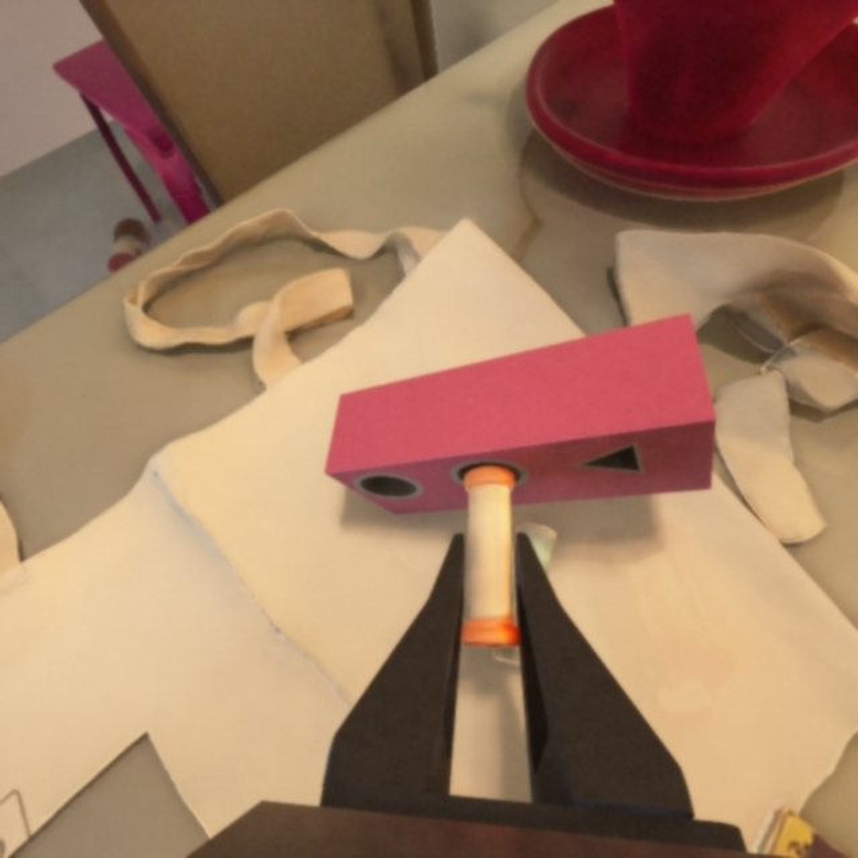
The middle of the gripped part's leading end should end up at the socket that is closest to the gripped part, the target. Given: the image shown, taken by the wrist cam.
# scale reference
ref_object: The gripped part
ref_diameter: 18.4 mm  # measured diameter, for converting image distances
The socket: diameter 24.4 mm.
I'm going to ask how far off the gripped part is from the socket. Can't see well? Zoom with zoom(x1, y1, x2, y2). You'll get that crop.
zoom(370, 450, 650, 730)
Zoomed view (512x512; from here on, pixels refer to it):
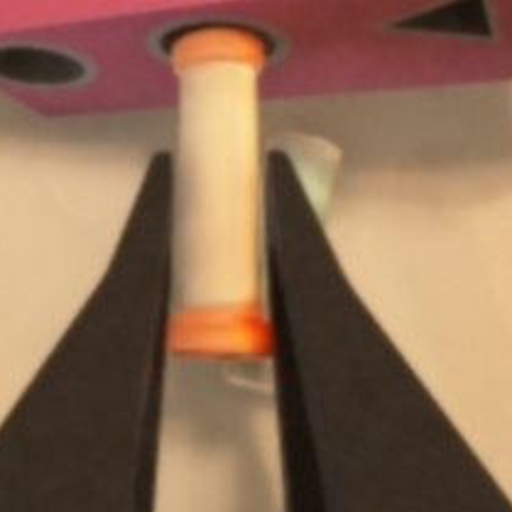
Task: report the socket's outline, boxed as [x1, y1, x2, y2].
[159, 22, 276, 66]
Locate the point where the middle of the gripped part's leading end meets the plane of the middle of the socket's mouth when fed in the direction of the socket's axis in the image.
(217, 41)
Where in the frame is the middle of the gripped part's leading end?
(217, 44)
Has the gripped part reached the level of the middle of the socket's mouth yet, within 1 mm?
Yes
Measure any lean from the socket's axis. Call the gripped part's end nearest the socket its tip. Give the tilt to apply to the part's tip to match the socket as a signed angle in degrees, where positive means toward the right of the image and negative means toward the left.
+2°
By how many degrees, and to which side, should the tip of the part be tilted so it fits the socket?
2° to the right
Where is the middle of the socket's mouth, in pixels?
(217, 45)
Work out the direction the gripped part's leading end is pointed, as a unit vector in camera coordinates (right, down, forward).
[0.06, -0.86, 0.50]
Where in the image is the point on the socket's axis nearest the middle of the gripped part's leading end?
(217, 48)
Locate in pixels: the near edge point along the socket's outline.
(218, 21)
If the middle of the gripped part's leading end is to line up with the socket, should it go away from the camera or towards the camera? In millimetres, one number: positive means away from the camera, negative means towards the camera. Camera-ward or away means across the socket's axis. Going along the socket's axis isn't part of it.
2.1
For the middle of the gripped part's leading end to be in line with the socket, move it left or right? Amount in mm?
0.1 mm right
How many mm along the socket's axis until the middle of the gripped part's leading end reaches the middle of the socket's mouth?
0.6 mm
